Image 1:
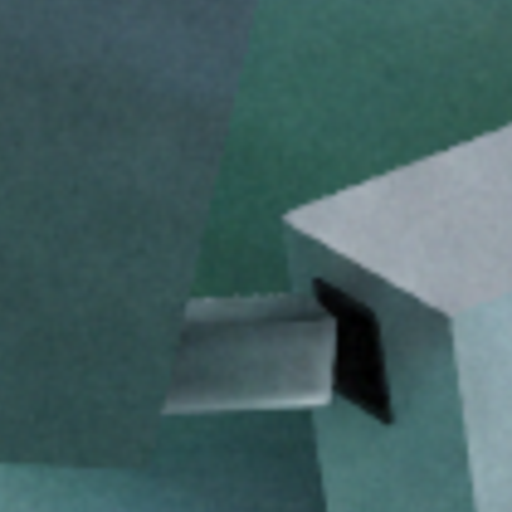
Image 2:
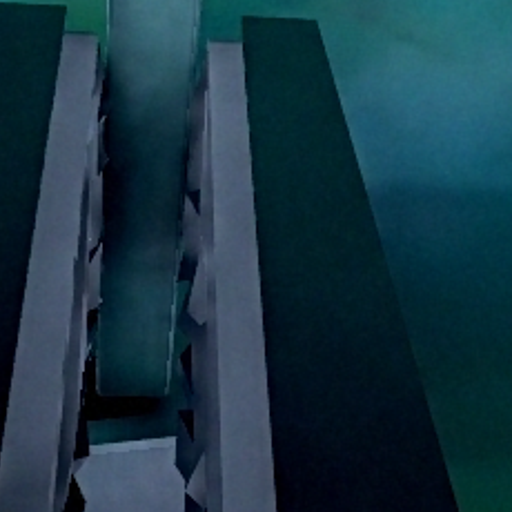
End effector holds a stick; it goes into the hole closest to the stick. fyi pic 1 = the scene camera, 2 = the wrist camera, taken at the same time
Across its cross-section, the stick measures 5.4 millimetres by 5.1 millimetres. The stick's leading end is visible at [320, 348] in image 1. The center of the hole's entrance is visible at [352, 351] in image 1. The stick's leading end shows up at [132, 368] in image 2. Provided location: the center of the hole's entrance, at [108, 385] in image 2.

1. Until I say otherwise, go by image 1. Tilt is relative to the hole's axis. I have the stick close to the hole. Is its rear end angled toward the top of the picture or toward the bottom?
Top
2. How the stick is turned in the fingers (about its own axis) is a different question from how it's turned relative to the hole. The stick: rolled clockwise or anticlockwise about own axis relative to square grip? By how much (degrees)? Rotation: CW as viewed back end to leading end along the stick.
Anticlockwise, 2 deg
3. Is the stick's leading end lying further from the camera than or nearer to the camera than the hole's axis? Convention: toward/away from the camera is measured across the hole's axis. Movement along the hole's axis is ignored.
Further
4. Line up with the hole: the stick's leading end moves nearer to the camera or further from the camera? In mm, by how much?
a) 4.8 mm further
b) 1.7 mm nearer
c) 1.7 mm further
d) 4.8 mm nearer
b
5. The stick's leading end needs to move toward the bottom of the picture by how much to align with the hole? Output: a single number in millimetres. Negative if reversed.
+0.9
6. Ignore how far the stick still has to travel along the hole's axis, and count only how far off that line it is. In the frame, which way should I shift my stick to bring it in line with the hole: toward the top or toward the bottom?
bottom
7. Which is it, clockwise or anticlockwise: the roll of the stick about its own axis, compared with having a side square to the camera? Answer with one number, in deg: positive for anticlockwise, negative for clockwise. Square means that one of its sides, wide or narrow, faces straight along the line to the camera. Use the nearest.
-21
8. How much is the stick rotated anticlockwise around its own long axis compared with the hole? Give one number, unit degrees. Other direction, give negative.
+2
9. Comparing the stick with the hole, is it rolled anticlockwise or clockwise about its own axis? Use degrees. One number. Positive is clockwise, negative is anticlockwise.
-2
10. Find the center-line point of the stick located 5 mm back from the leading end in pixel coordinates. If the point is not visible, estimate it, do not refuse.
[238, 353]
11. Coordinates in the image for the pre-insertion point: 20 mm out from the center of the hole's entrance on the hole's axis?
[48, 476]
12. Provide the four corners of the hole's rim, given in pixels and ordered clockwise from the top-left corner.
[319, 288], [372, 320], [386, 414], [333, 381]
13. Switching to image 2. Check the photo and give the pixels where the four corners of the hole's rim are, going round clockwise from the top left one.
[73, 364], [149, 356], [147, 407], [64, 416]
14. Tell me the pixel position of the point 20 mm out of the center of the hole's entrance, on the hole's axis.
[67, 127]
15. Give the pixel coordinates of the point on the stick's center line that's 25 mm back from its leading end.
[148, 77]
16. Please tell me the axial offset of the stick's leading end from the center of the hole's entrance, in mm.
1.1 mm
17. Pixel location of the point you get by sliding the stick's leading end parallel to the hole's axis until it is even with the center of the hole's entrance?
[134, 381]
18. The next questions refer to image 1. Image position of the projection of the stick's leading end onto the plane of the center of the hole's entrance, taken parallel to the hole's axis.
[336, 342]
